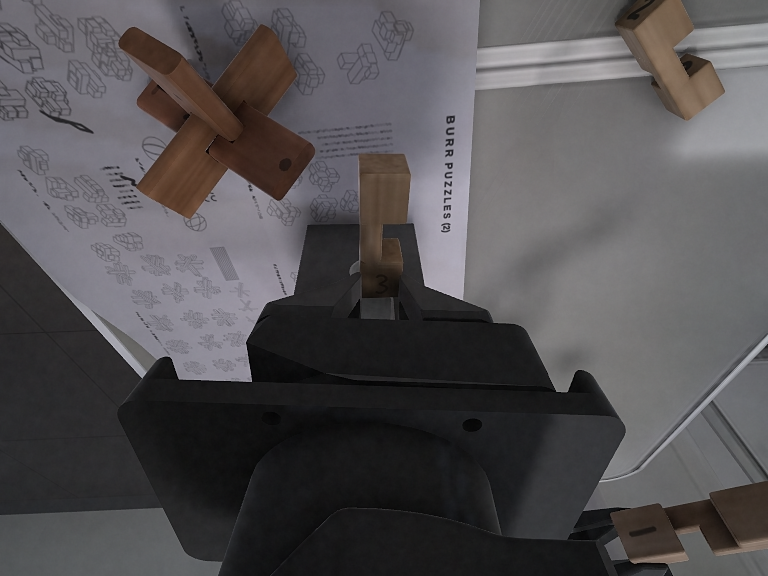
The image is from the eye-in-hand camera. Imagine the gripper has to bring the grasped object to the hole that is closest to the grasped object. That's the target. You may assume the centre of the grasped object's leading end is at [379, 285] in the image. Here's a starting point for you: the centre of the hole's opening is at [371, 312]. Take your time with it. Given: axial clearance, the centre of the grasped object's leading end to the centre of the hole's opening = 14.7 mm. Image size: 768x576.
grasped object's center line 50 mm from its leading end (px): [382, 191]
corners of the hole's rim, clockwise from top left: [350, 298], [391, 297], [393, 328], [349, 329]
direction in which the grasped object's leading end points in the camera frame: [-0.04, 0.74, 0.67]
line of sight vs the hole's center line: 43°
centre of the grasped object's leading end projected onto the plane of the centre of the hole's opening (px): [379, 306]
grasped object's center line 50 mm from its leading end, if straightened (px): [379, 192]

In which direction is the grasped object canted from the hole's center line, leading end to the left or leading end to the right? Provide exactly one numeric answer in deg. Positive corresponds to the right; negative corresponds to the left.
-1

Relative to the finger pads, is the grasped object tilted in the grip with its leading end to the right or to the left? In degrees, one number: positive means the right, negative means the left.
-1

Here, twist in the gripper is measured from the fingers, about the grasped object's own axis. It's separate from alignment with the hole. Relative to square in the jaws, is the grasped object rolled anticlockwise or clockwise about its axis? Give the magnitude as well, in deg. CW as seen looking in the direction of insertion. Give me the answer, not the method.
anticlockwise, 6°

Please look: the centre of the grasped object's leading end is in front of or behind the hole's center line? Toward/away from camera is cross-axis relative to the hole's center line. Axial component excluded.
behind

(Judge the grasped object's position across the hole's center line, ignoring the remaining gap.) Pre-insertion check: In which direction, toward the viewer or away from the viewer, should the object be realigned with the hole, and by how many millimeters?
Toward the viewer, 4.3 mm

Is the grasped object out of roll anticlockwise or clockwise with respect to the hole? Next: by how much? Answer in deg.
anticlockwise, 2°
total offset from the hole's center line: 6.0 mm
